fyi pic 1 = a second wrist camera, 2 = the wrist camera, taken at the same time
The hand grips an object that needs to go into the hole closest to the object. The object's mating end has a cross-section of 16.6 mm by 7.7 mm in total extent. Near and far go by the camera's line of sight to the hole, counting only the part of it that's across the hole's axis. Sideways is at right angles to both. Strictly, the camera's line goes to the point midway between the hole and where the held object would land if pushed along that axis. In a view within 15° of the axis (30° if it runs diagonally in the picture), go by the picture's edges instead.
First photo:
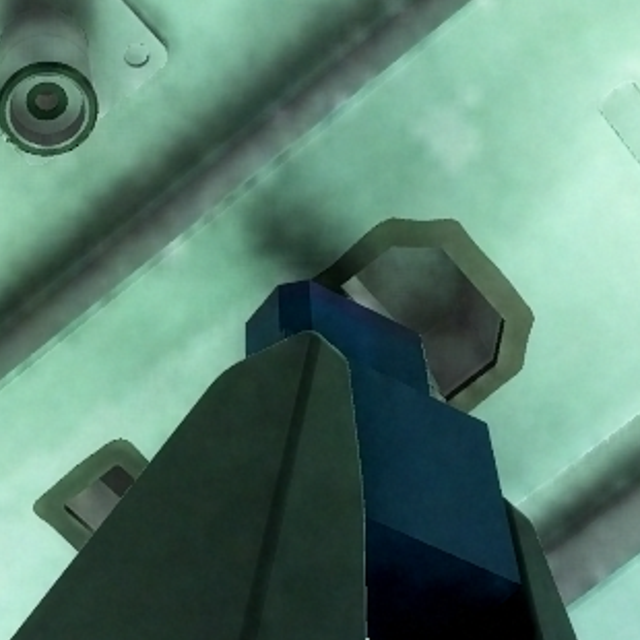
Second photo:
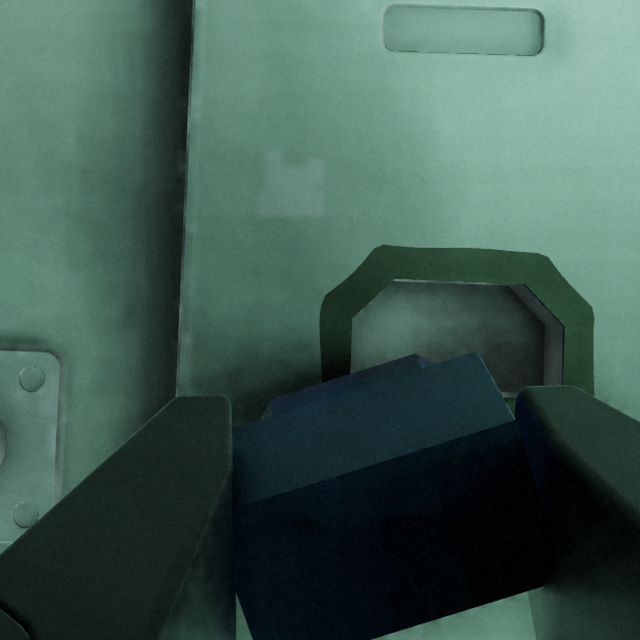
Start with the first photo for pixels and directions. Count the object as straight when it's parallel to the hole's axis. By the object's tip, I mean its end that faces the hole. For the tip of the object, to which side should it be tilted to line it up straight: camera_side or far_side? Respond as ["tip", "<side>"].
["tip", "far_side"]
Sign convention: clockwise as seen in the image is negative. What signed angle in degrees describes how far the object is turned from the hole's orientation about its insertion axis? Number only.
22.0
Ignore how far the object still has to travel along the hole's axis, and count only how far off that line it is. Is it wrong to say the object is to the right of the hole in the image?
Yes
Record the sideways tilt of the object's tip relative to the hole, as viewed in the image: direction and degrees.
Right, 13.2°
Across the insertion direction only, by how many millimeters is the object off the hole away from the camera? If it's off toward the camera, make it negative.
-7 mm
